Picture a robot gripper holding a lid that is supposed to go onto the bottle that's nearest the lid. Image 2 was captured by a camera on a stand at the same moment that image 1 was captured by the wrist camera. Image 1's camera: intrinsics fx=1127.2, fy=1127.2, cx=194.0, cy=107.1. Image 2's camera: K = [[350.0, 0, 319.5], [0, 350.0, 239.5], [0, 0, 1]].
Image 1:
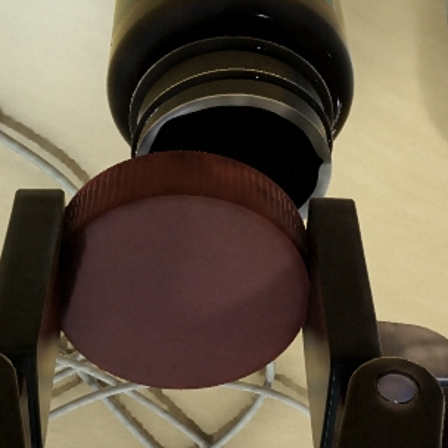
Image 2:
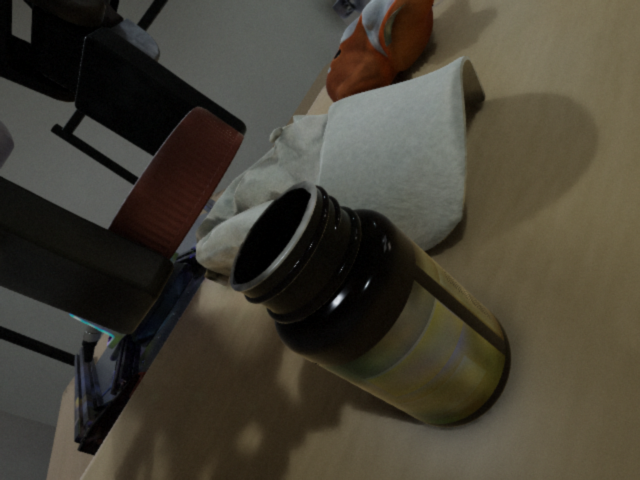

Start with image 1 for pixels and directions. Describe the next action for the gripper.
Swing the lid's back end 6° to the far side, pivoting on its leading end. Shift the lid 9 mm right. Then guide it straight on.

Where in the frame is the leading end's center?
(181, 253)

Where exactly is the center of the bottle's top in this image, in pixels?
(232, 174)

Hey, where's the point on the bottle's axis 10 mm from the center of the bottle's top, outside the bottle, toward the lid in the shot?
(233, 214)

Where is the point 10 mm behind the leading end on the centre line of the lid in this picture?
(180, 295)

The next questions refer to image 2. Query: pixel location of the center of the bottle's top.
(269, 232)

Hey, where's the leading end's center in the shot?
(194, 212)

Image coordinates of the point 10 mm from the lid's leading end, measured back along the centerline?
(151, 187)

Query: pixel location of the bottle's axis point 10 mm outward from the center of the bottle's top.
(239, 210)

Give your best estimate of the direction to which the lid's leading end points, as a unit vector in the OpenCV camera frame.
[0.78, 0.50, 0.37]

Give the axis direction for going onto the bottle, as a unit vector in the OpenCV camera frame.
[0.71, 0.55, 0.44]

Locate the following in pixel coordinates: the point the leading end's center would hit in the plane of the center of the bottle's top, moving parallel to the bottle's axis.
(261, 257)

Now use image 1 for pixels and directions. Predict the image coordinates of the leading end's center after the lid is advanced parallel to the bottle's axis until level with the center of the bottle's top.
(183, 173)
